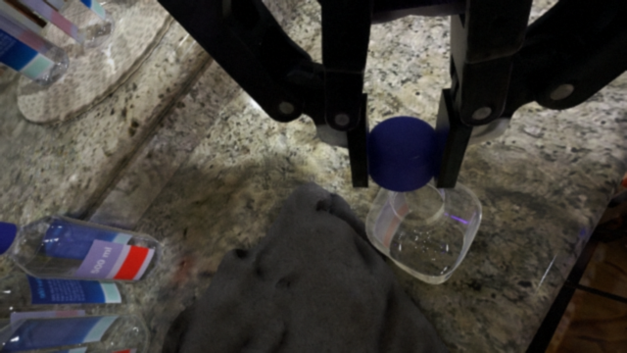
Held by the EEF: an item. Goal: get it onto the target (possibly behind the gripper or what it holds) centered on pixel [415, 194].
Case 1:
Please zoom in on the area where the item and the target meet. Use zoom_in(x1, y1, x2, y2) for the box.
zoom_in(300, 80, 480, 260)
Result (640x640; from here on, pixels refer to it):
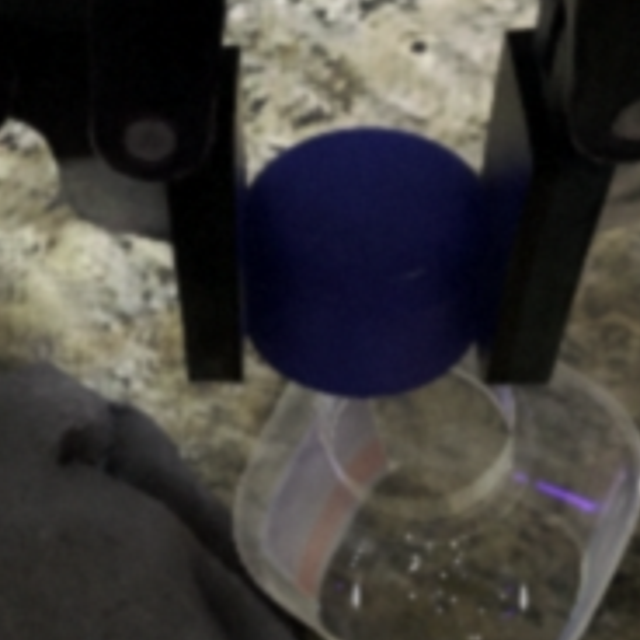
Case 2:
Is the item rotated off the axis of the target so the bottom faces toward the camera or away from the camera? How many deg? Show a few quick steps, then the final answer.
If it were straight, the item would be seen about 24° from end-on
It's seen about 39° from end-on
Its back end leans 39 - 24 = 15° away from the camera, so its bottom points toward the camera
Answer: Toward, 15 deg
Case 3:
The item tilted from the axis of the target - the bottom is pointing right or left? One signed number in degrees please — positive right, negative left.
-9
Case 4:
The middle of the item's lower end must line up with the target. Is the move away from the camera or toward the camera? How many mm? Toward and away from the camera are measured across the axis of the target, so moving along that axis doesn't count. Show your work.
Bottom at (357, 303), target at (411, 407)
Gap along the axis ≈ 8.6 mm
Pushed straight on, it lands at (363, 327)
Its miss has a component of 87.1 px away from the camera
Scale that way ≈ 6.77 px/mm
Offset = 87.1 / 6.77 = 12.9 mm
Answer: Toward, 12.9 mm
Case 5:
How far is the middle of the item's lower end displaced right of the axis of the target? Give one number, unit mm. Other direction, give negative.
-4.1
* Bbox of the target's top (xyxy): [316, 320, 513, 498]
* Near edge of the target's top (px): (431, 499)
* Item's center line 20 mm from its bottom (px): (362, 198)
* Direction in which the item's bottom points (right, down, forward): [0.21, 0.60, 0.77]
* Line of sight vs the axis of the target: 18 deg
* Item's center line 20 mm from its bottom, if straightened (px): (341, 236)
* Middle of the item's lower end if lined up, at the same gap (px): (408, 386)
